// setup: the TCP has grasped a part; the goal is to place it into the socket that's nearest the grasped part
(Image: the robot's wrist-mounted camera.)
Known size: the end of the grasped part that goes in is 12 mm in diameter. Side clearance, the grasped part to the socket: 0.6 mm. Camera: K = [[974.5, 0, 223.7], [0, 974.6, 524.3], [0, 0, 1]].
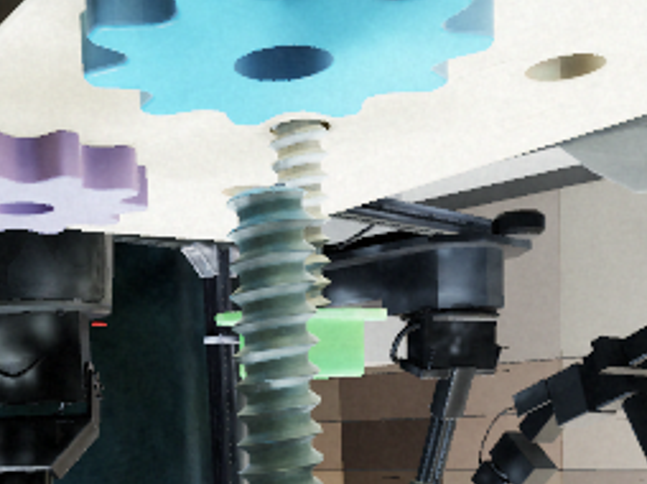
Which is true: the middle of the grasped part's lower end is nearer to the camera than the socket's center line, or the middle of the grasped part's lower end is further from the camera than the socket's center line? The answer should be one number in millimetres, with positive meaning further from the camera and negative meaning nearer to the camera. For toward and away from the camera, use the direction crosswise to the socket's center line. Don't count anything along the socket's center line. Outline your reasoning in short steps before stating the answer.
Leading end at (265, 191), socket at (283, 64)
Gap along the axis ≈ 16.7 mm
Pushed straight in, it lands at (259, 60)
Its miss has a component of 5.6 px nearer to the camera
Scale that way ≈ 2.73 px/mm
Offset = 5.6 / 2.73 = 2.1 mm
Answer: -2.1
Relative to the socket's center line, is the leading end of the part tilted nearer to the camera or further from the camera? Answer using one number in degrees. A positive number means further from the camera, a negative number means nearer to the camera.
-4
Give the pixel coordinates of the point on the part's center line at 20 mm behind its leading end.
(271, 344)
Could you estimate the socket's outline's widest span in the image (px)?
100
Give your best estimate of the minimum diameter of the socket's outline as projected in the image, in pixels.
36
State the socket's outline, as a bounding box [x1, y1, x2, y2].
[233, 45, 333, 82]
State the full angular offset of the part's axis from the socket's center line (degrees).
4
